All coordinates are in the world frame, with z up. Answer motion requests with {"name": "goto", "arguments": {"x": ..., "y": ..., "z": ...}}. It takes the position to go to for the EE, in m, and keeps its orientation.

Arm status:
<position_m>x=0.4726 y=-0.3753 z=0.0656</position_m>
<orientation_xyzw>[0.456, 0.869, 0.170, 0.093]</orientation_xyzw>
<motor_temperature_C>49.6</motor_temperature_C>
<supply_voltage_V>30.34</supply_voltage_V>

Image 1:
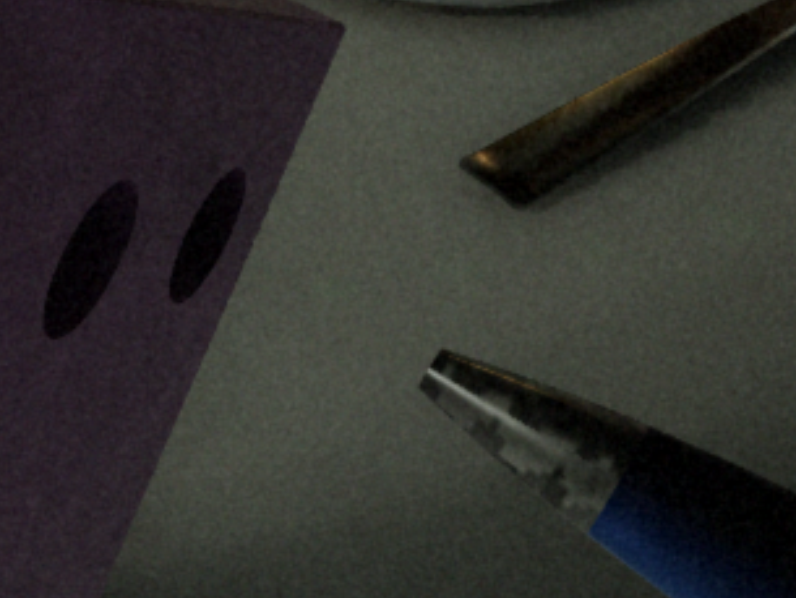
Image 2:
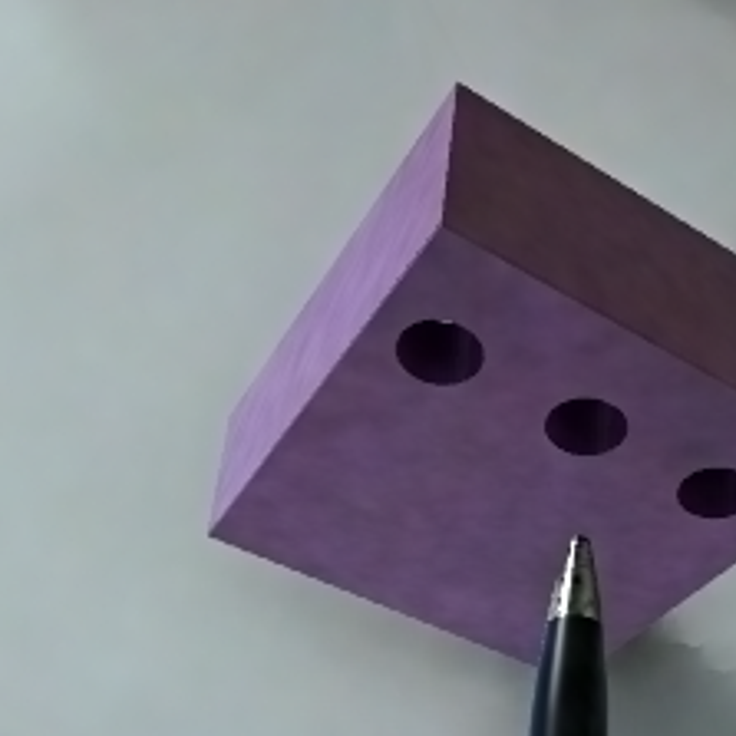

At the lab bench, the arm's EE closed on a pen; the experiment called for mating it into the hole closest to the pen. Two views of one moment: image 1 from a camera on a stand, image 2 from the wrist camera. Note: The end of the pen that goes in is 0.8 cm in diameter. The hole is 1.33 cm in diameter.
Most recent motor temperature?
49.6 C
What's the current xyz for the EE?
x=0.4726 y=-0.3753 z=0.0656
